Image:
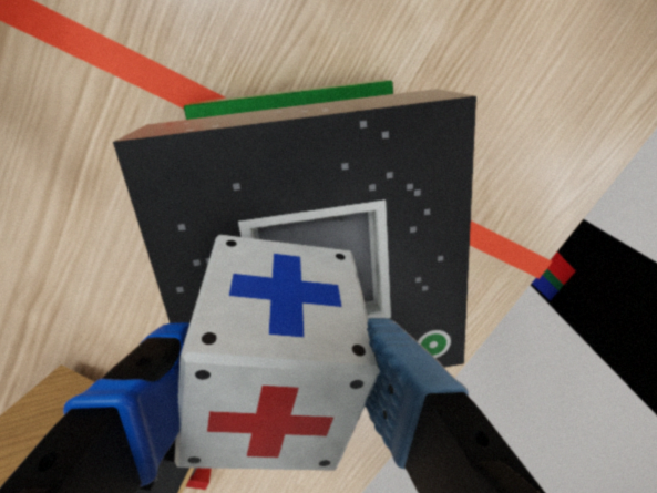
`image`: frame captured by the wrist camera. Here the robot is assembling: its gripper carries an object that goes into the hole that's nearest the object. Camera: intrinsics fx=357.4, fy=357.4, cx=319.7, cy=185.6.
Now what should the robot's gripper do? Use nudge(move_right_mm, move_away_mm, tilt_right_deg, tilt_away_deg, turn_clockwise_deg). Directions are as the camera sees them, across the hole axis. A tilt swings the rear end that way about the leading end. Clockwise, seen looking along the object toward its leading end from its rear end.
nudge(18.2, 2.6, 3, -8, -17)
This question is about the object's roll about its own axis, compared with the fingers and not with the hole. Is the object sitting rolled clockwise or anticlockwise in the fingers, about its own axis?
Clockwise
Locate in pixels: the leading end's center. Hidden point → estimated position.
(276, 291)
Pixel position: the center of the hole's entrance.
(320, 273)
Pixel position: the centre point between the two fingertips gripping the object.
(280, 330)
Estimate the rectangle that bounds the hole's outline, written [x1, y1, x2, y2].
[250, 210, 381, 331]
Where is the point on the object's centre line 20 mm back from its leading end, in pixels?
(274, 335)
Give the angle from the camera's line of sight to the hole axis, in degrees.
34
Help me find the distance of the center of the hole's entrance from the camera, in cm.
15.3 cm
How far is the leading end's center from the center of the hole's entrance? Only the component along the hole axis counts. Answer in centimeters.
1.2 cm
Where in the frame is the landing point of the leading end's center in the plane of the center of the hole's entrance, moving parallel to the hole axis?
(276, 274)
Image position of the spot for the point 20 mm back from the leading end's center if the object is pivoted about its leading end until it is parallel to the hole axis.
(276, 328)
